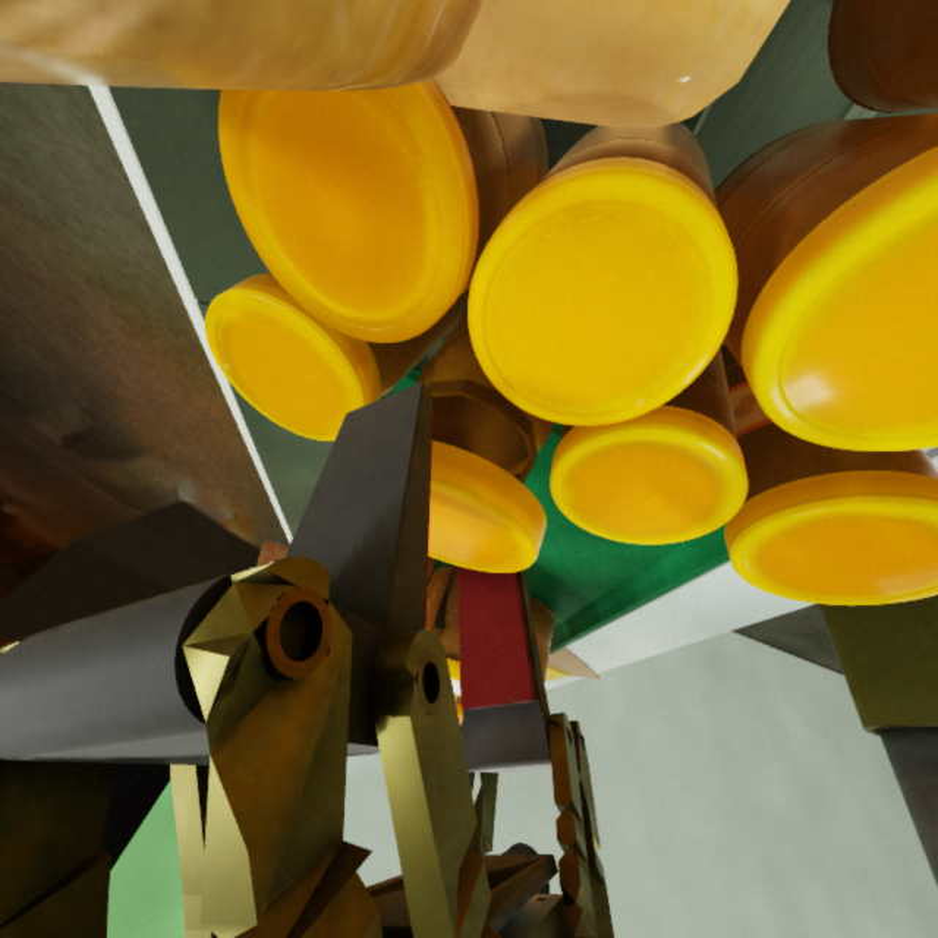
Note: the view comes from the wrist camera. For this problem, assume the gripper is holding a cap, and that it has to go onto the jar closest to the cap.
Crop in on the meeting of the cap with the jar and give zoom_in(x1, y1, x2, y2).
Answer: zoom_in(270, 290, 630, 650)
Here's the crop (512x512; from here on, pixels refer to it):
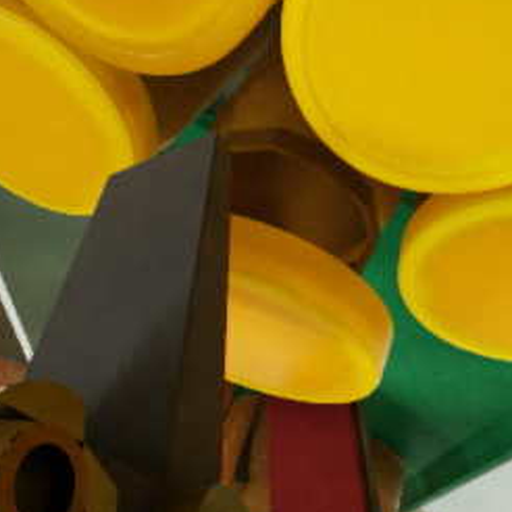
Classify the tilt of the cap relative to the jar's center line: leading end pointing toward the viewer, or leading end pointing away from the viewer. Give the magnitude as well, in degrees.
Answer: 9 degrees toward
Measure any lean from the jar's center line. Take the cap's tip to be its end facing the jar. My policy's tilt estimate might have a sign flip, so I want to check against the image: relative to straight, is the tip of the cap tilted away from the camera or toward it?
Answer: The tip is tilted toward the camera.
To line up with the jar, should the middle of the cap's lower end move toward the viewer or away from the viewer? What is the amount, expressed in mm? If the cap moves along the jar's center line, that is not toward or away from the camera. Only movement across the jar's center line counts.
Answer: 6 mm away
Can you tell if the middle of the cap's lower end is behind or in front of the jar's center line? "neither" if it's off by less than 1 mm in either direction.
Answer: in front
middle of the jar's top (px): (274, 229)
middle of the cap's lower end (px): (256, 301)
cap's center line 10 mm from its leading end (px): (239, 342)
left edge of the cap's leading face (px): (130, 247)
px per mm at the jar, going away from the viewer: 2.6
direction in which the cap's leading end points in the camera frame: [0.32, -0.79, 0.51]
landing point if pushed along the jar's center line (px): (291, 219)
